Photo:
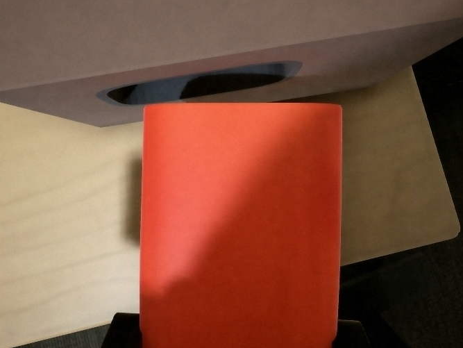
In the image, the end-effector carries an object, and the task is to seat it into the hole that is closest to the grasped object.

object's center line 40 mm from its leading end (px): (238, 295)
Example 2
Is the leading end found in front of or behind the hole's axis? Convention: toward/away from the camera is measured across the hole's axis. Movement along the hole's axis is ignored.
in front
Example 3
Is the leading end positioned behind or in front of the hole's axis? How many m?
in front, 0.0084 m
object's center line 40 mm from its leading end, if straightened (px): (268, 294)
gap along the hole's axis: 0.0080 m
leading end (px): (240, 108)
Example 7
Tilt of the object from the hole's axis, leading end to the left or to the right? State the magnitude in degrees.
right, 9°
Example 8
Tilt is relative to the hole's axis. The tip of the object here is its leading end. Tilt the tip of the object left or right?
Left
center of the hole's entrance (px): (200, 86)
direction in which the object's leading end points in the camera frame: [0.02, -1.00, 0.03]
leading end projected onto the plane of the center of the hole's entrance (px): (235, 72)
